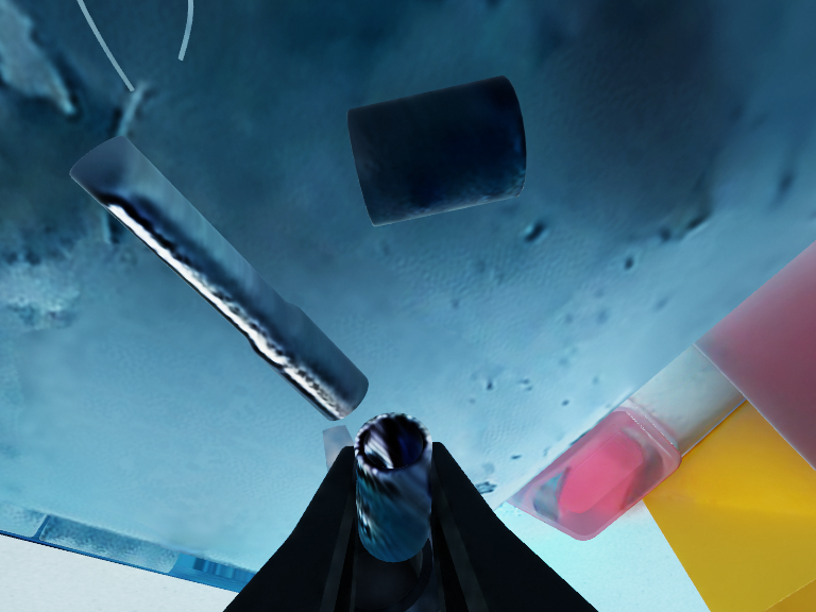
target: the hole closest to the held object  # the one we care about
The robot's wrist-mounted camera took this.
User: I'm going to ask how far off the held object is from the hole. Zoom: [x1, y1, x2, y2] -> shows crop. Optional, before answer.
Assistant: [250, 302, 560, 612]
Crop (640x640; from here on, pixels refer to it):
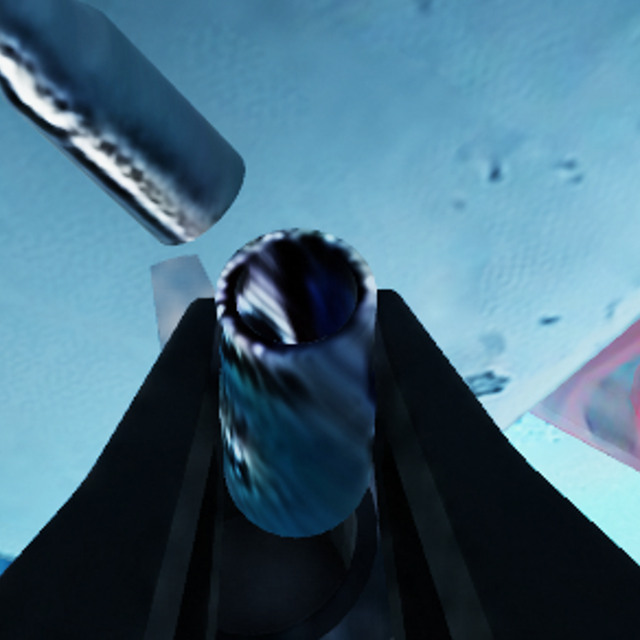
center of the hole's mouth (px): (257, 524)
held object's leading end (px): (298, 460)
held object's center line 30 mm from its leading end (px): (296, 304)
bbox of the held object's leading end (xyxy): [224, 392, 371, 539]
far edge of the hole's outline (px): (256, 433)
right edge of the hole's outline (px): (356, 517)
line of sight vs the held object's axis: 29°
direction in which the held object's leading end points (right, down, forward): [-0.01, 0.83, 0.56]
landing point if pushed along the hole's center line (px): (298, 475)
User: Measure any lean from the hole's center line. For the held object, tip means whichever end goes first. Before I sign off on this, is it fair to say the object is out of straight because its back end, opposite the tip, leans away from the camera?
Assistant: No
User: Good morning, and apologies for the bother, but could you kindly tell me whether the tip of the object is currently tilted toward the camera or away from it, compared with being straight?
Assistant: Away
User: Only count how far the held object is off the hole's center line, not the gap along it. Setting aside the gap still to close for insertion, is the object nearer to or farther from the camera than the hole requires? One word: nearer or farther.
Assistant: farther
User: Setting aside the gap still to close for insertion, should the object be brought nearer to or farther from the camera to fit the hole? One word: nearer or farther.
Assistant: nearer
